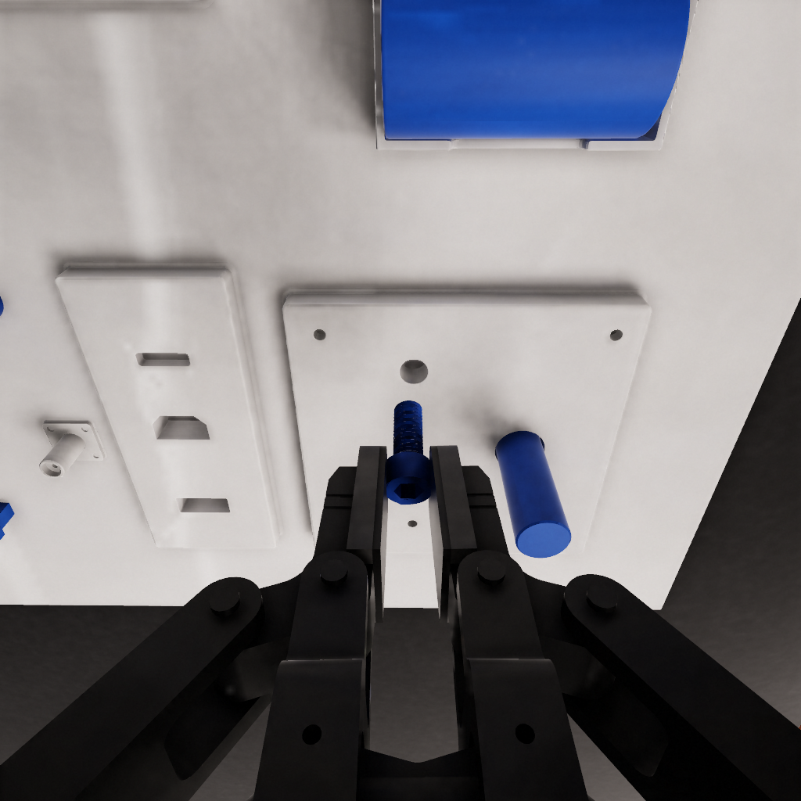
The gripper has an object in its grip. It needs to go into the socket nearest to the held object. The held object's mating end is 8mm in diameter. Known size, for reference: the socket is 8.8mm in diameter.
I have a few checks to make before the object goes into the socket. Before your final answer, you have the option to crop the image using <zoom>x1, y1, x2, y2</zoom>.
<zoom>330, 320, 500, 490</zoom>
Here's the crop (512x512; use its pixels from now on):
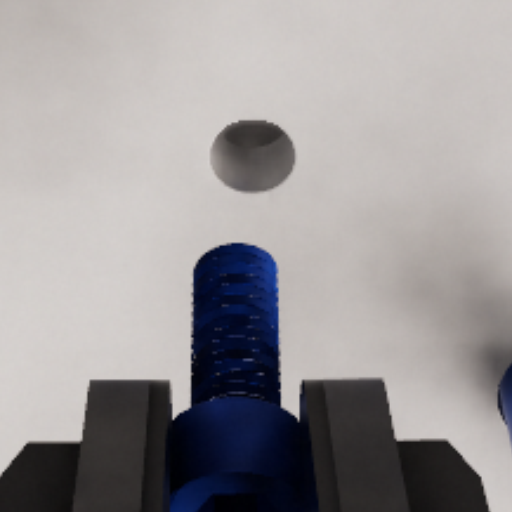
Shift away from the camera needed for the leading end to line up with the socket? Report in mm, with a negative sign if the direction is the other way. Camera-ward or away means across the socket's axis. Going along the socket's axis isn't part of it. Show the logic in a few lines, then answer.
Leading end at [235, 270], socket at [252, 157]
Gap along the axis ≈ 20.7 mm
Pushed straight in, it lands at [234, 157]
Its miss has a component of 0.0 px further from the camera
Scale that way ≈ 8.08 px/mm
Offset = 0.0 / 8.08 = 0.0 mm
Final answer: 0.0
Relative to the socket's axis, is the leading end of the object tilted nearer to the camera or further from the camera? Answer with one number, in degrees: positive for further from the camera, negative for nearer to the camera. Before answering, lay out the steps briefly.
If it were straight, the object would be seen about 35° from end-on
It's seen about 47° from end-on
Its back end leans 47 - 35 = 12° further from the camera, so its leading end points nearer to the camera
Final answer: -12
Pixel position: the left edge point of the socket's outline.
[210, 157]
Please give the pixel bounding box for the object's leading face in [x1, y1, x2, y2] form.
[192, 240, 277, 298]
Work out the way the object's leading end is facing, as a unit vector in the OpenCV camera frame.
[0.01, -0.72, 0.70]
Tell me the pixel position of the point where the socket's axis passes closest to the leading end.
[254, 270]
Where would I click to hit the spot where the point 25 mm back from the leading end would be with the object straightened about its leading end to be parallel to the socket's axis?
[235, 444]
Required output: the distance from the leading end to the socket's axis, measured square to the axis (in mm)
1.9 mm
